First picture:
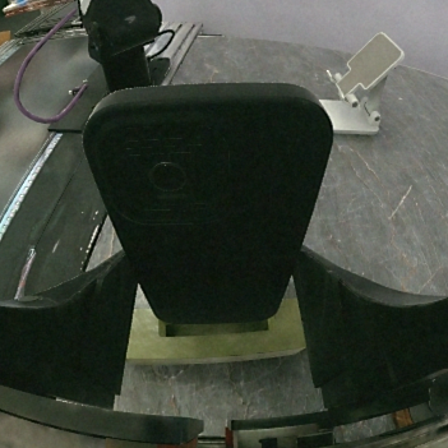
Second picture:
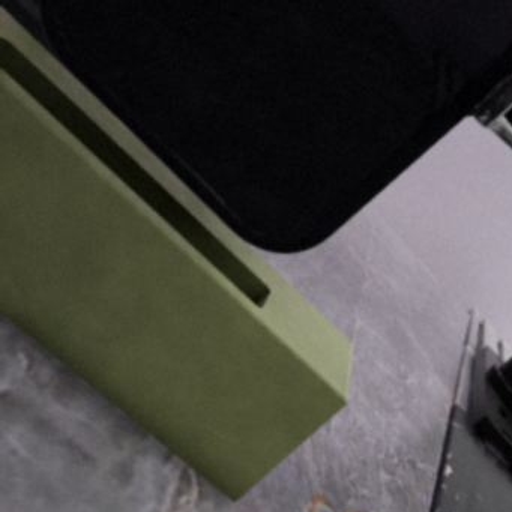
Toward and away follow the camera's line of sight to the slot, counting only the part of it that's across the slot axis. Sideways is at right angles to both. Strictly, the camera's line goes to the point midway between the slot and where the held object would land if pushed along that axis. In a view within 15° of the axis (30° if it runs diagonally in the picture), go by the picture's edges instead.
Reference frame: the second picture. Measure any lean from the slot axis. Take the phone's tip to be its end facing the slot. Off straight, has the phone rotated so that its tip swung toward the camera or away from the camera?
Away from the camera
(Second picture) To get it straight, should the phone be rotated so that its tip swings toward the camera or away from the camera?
Toward the camera
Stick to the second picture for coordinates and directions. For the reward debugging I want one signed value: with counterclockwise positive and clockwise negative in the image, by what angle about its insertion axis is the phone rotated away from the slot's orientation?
-2°
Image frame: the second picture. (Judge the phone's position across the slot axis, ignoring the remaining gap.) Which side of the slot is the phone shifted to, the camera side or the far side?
The camera side, 2.8 mm.
